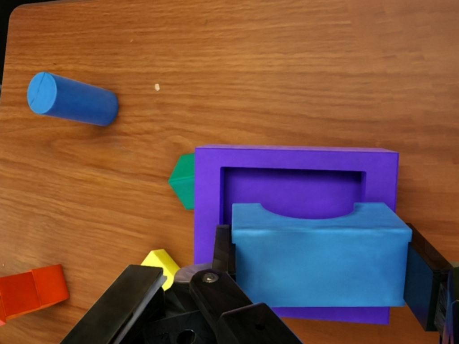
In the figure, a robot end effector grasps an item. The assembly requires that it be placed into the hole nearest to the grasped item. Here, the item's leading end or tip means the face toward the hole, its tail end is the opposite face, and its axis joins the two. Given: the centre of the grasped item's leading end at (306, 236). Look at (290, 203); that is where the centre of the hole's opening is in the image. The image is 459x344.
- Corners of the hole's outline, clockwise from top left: (220, 166), (366, 170), (362, 242), (219, 234)
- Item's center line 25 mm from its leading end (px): (318, 264)
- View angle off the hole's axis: 10°
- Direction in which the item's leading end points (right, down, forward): [0.01, -0.25, 0.97]
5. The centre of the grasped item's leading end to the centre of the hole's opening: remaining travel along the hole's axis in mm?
Hard to tell from nearly end-on: about 0 to 16 mm. A look from the side would help.
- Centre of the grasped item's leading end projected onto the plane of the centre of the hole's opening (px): (305, 229)
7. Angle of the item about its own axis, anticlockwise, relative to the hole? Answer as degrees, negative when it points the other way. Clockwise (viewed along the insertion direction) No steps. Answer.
1
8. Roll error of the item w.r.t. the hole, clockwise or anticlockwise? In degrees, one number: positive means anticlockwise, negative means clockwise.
1
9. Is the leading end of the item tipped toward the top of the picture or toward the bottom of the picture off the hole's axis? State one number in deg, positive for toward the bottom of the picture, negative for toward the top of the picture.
-8
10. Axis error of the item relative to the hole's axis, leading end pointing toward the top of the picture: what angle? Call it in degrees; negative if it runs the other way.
8
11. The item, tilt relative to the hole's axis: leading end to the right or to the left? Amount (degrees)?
Left, 7°
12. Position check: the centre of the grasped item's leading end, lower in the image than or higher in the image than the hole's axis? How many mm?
Lower, 11 mm
